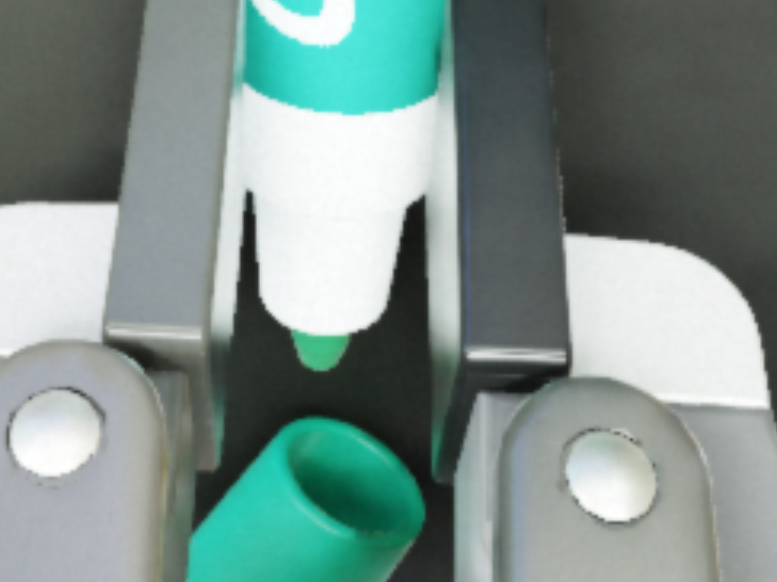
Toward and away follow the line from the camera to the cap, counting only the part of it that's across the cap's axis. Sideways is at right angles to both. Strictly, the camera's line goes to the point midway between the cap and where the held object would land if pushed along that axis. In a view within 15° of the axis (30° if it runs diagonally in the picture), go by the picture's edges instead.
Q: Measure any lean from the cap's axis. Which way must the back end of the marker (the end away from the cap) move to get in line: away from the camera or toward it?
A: Away from the camera
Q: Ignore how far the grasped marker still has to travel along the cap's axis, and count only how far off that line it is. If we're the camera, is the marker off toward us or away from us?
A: toward us
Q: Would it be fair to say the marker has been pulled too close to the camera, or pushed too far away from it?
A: pulled
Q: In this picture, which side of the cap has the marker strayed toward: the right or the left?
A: It has strayed toward the left.
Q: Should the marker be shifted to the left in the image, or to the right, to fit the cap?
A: It should be shifted to the right.
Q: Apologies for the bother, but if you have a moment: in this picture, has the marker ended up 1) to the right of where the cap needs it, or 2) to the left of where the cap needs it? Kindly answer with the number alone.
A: 2
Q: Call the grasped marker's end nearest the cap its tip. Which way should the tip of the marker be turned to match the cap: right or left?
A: Left
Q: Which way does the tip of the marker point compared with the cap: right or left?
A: Right
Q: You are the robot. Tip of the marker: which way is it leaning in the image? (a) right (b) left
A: a
